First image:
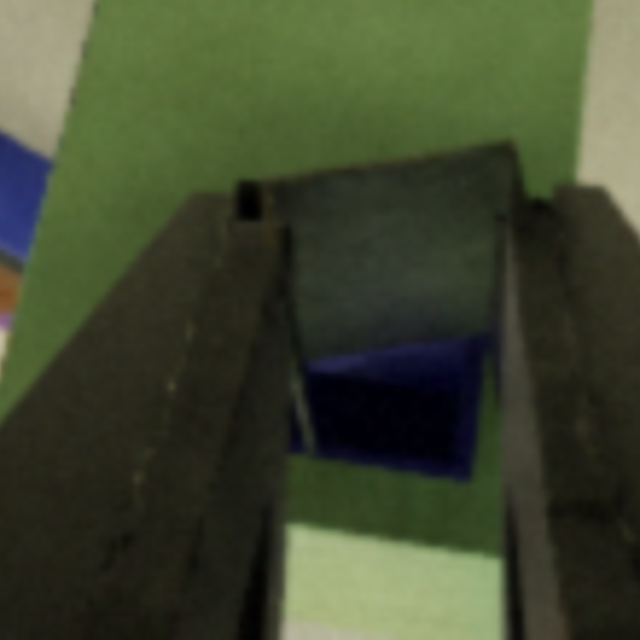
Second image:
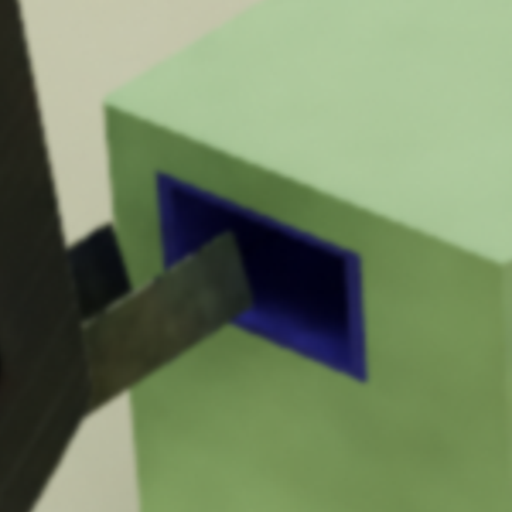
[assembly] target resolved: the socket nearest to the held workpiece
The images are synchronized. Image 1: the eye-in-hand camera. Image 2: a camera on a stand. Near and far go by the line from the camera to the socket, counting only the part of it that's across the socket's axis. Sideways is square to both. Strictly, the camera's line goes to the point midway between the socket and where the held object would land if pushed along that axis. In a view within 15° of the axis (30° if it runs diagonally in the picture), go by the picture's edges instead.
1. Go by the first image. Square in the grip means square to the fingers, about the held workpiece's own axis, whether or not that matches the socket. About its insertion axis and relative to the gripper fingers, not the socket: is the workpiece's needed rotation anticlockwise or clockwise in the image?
clockwise

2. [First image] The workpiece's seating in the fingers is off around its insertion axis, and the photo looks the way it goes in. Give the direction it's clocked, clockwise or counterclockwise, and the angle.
counterclockwise, 10°

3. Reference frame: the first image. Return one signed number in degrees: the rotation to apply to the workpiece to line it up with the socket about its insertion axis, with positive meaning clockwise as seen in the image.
17

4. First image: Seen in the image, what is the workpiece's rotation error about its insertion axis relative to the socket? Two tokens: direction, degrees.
anticlockwise 17

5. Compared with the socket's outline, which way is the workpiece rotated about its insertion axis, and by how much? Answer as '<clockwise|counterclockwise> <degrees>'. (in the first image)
counterclockwise 17

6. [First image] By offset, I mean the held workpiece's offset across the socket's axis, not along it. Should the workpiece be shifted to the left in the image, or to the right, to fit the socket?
It should be shifted to the left.

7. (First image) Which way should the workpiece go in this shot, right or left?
It should go left.

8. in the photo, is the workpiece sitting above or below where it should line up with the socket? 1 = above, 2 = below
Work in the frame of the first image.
2

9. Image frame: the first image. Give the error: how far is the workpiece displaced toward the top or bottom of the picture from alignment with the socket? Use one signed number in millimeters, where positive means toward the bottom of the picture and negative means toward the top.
+1.7 mm
